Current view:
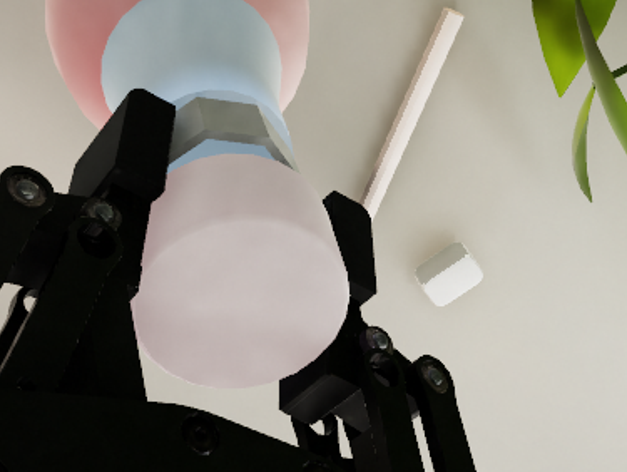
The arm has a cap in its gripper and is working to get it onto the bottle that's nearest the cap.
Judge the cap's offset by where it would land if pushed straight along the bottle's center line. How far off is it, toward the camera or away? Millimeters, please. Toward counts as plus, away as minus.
-5.2 mm
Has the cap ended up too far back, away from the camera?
Yes
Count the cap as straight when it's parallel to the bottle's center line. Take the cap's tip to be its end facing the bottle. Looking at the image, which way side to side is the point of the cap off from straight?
Right
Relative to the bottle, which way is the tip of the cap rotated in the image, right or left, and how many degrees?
Right, 2 degrees
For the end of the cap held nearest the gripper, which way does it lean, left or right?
left
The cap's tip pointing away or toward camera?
toward
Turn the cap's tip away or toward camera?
away
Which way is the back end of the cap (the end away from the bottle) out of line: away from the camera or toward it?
Away from the camera
